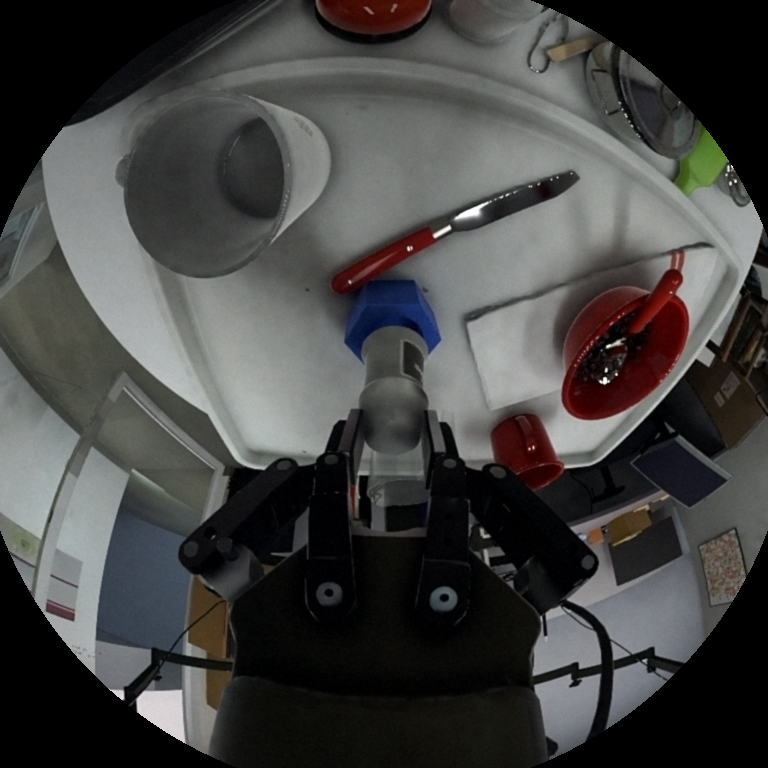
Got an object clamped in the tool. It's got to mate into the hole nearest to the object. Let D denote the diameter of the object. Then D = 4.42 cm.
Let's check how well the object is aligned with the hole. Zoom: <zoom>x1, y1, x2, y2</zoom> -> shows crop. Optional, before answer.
<zoom>300, 260, 500, 460</zoom>
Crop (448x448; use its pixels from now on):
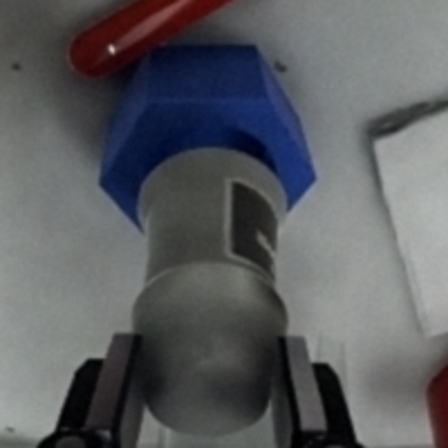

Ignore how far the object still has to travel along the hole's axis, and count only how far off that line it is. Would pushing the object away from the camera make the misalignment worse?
No

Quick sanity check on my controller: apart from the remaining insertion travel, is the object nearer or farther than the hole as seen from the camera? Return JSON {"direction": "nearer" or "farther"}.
{"direction": "nearer"}

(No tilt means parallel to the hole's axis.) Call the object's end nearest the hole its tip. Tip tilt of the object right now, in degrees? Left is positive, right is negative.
-4°

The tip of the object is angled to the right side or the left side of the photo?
It is angled to the right side.

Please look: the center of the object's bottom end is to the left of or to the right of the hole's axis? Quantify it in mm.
0.7 mm right

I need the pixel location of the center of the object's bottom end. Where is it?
[212, 208]

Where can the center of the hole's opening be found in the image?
[208, 182]

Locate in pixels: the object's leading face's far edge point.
[216, 261]

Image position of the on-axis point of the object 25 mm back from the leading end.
[210, 266]

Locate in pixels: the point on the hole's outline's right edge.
[277, 177]

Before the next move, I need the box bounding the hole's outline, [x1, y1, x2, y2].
[139, 124, 277, 232]

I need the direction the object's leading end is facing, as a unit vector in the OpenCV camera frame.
[0.05, -0.71, 0.70]

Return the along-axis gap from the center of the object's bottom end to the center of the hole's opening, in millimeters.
18.8

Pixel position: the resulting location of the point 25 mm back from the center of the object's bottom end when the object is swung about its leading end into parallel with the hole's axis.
[216, 268]

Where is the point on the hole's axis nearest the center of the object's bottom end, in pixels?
[211, 220]

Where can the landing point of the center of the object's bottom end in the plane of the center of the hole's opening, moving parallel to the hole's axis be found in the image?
[209, 170]
